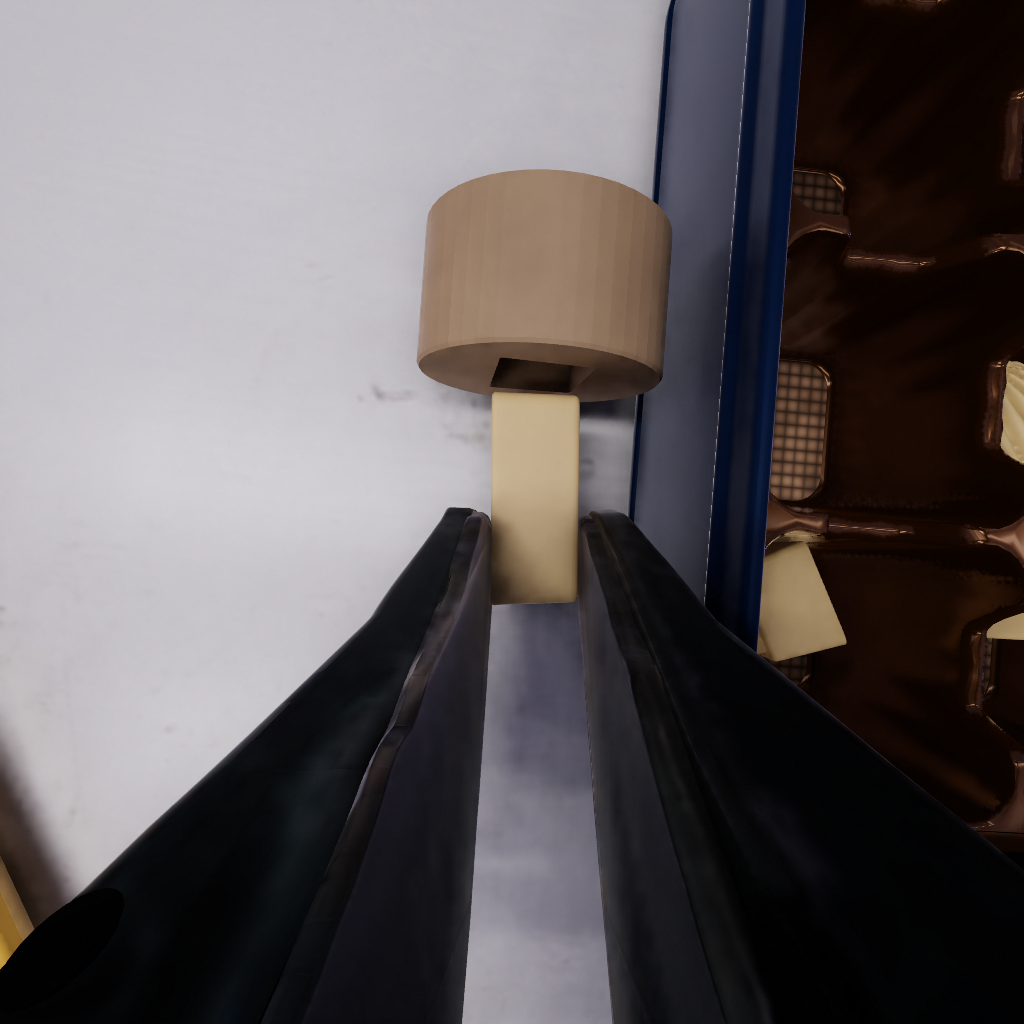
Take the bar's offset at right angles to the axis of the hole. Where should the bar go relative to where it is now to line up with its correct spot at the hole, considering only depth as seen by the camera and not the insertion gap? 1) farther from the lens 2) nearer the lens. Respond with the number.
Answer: 2
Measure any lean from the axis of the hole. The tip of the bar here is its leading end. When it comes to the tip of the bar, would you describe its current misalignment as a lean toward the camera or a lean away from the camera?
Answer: Toward
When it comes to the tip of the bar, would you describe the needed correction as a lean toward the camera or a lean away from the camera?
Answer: Away
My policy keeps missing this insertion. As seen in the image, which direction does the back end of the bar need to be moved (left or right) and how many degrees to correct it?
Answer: Left, 4 degrees
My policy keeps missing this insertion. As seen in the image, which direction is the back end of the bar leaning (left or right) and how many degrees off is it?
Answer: Right, 4 degrees
